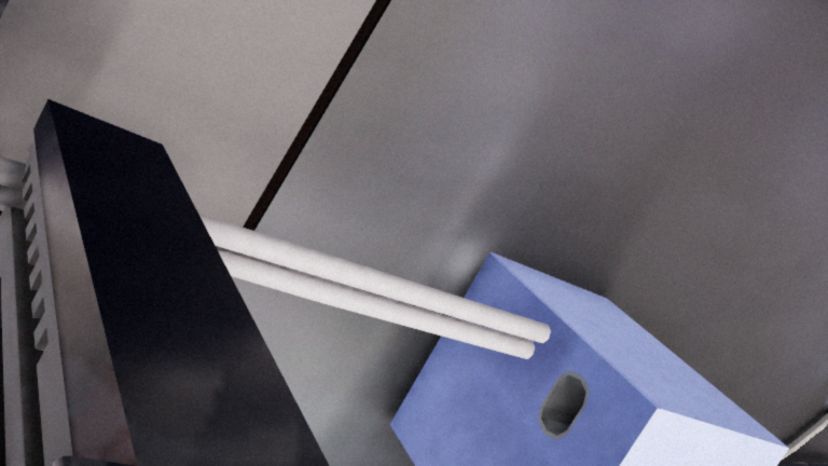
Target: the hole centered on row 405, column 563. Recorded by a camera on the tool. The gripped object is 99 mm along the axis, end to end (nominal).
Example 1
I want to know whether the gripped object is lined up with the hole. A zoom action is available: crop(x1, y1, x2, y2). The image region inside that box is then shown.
crop(370, 136, 700, 466)
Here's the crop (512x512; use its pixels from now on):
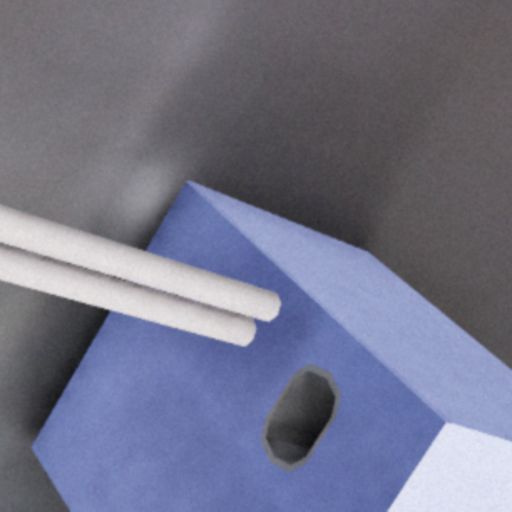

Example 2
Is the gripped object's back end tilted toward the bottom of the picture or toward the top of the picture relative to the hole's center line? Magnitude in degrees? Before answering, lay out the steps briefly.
Leading end at [260, 319]
20 mm back along its center line: [109, 274]
If it were straight, that would be at [105, 268]
The difference has a component of 5.5 px toward the bottom of the picture
At about 11.11 px/mm, that's 5.5 / 11.11 = 0.5 mm
Its back end leans asin(0.5 / 20) = 1° that way, so its leading end points toward the top of the picture
=> 1° down

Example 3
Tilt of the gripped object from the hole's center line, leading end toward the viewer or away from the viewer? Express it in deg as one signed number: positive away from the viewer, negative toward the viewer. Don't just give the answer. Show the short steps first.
If it were straight, the gripped object would be seen about 47° from end-on
It's seen about 44° from end-on
Its back end leans 47 - 44 = 3° toward the viewer, so its leading end points away from the viewer
=> 3

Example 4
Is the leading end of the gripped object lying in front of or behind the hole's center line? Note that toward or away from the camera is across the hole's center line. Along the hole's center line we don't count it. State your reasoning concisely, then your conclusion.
Leading end at [260, 319], hole at [299, 417]
Gap along the axis ≈ 7.0 mm
Pushed straight in, it lands at [309, 336]
Its miss has a component of 13.2 px away from the viewer
Scale that way ≈ 7.27 px/mm
Offset = 13.2 / 7.27 = 1.8 mm
=> behind

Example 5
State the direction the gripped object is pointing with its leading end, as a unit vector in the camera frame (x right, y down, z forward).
[0.77, 0.28, 0.58]
